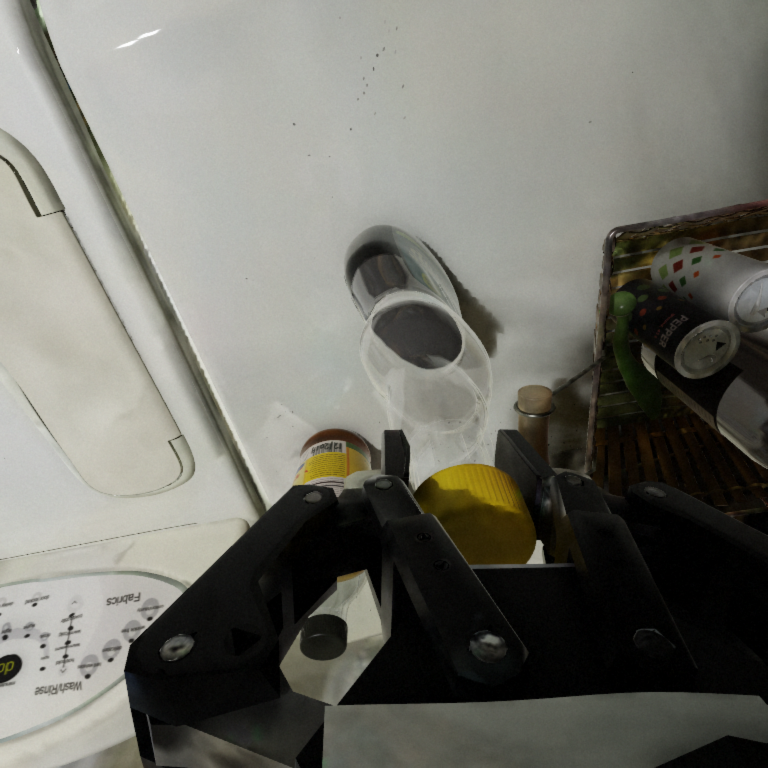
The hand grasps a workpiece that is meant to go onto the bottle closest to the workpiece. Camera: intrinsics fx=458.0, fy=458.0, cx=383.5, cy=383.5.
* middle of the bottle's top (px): (458, 492)
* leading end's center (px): (464, 507)
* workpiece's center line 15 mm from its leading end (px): (475, 546)
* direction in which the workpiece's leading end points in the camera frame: [-0.05, -0.49, 0.87]
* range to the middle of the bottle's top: 15.9 cm
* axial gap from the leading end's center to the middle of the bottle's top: 11.2 mm
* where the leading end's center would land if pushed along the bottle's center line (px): (457, 482)

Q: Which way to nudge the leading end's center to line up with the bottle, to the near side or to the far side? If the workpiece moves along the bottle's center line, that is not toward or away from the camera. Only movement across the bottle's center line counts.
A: far side

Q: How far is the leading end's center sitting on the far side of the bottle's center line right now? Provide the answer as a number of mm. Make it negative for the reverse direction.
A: -4.5

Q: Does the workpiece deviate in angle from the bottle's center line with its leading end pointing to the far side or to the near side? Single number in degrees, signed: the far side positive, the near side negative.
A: 1

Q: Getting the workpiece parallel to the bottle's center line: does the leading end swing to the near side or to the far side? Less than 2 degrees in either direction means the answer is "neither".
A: neither
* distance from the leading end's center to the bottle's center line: 4.6 mm
